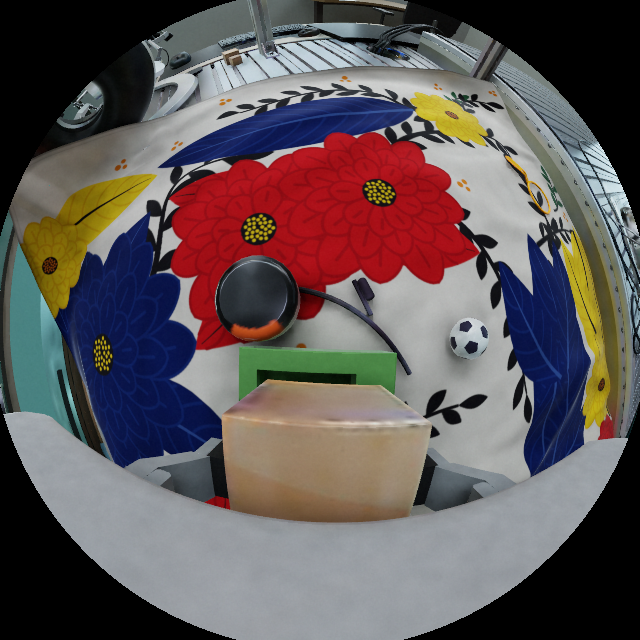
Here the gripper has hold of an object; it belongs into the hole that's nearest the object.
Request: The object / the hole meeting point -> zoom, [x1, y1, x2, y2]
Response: [200, 330, 430, 560]
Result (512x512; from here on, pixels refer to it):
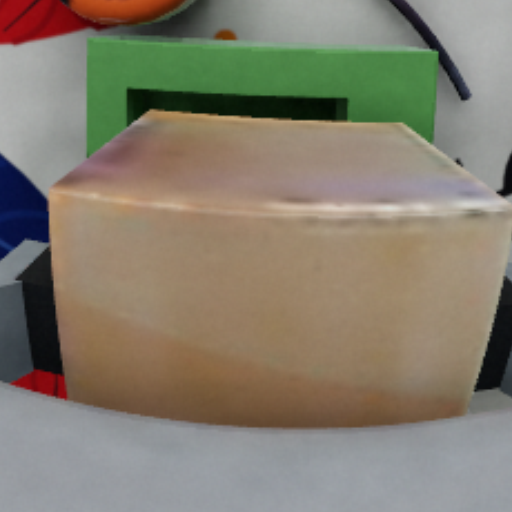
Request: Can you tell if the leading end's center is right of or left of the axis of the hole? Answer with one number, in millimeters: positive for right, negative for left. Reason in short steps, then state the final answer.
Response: Leading end at (269, 236), hole at (233, 200)
Gap along the axis ≈ 26.9 mm
Pushed straight in, it lands at (268, 199)
Its miss has a component of 34.8 px right
Scale that way ≈ 3.49 px/mm
Offset = 34.8 / 3.49 = 10.0 mm
Final answer: 10.0
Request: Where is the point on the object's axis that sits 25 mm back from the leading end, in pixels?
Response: (270, 288)
